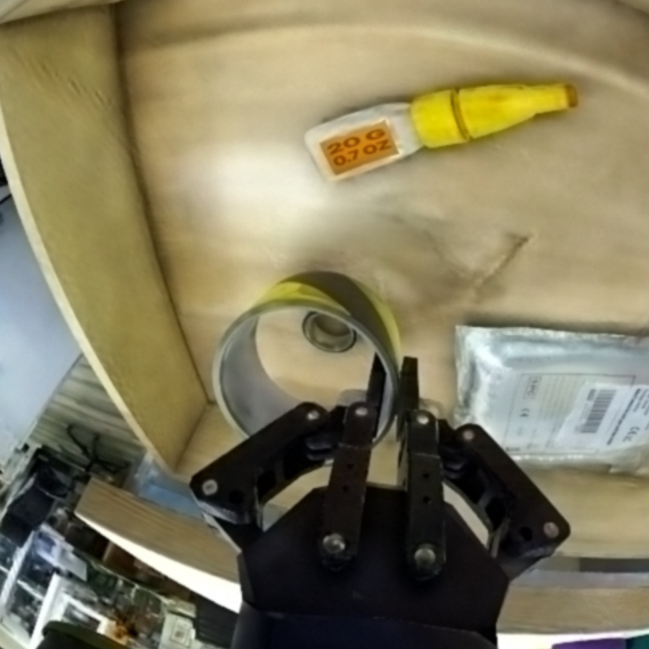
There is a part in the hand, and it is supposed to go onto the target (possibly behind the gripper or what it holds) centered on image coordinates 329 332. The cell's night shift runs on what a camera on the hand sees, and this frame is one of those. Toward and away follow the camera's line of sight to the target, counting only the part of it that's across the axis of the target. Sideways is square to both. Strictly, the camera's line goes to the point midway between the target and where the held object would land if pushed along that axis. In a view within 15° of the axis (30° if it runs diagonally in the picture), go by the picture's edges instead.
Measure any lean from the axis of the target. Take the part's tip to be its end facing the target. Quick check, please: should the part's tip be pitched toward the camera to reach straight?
Yes
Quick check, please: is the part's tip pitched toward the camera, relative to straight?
No
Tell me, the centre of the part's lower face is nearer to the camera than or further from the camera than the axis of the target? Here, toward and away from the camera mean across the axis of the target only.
Nearer
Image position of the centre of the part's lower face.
(322, 346)
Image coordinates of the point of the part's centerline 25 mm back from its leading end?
(313, 366)
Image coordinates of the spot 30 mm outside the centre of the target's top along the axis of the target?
(314, 368)
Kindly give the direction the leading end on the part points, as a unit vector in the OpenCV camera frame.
[0.07, -0.46, 0.89]
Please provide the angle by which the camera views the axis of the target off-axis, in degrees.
45
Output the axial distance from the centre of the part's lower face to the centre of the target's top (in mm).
19.6
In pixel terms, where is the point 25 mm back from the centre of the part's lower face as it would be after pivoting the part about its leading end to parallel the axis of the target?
(309, 379)
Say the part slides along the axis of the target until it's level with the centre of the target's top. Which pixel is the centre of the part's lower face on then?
(331, 324)
